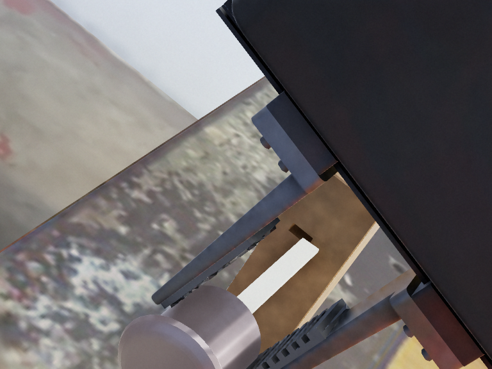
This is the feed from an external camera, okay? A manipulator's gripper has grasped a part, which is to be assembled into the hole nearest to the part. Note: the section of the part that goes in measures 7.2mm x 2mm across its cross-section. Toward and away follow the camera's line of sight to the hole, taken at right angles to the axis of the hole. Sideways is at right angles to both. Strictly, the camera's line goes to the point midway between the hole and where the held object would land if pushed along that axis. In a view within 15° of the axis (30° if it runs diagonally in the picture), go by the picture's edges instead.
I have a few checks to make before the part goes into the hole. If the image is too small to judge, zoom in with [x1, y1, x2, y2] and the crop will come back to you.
[270, 190, 370, 290]
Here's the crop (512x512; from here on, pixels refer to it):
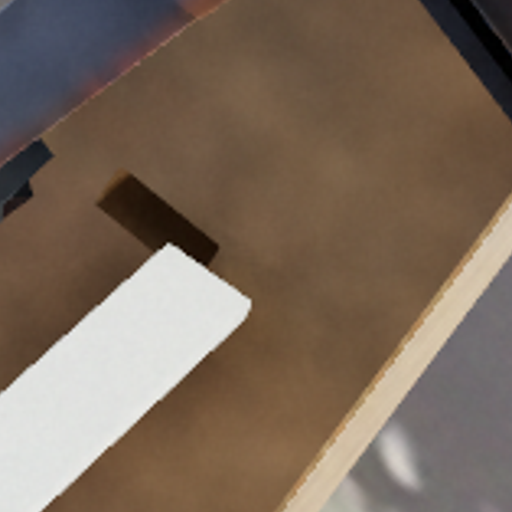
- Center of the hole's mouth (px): (157, 225)
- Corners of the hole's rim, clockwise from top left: (120, 165), (221, 246), (194, 285), (93, 203)
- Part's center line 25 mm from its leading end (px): (29, 444)
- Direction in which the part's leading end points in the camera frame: [0.50, -0.39, 0.77]
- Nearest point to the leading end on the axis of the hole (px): (139, 241)
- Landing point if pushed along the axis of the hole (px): (223, 265)
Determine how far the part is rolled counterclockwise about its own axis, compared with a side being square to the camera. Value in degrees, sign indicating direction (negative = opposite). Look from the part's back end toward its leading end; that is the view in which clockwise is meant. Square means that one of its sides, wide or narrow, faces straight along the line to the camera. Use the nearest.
16
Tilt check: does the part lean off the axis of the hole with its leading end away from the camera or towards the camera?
Towards
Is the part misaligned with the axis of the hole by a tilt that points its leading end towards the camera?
Yes
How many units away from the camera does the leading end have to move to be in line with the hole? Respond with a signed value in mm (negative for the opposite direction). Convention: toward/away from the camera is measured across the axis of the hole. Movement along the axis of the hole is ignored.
1.7
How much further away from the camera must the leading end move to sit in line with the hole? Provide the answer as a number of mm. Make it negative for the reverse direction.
1.7
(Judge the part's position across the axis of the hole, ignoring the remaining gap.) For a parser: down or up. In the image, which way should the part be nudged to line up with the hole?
up
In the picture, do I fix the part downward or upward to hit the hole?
Fix it upward in the picture.
